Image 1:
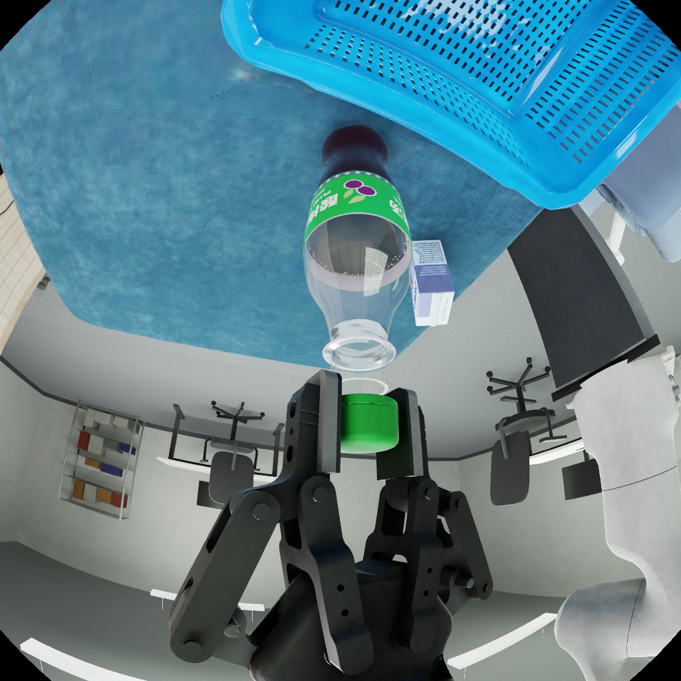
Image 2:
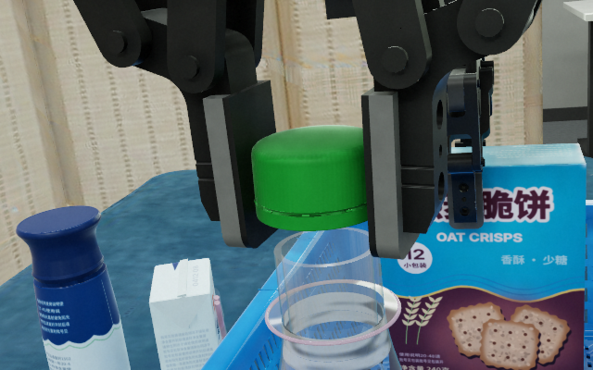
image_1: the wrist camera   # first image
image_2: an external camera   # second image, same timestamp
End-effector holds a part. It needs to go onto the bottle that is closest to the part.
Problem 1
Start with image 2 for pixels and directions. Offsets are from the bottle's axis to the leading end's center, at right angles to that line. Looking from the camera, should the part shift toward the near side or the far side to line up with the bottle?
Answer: Near side
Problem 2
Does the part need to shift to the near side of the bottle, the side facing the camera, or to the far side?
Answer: near
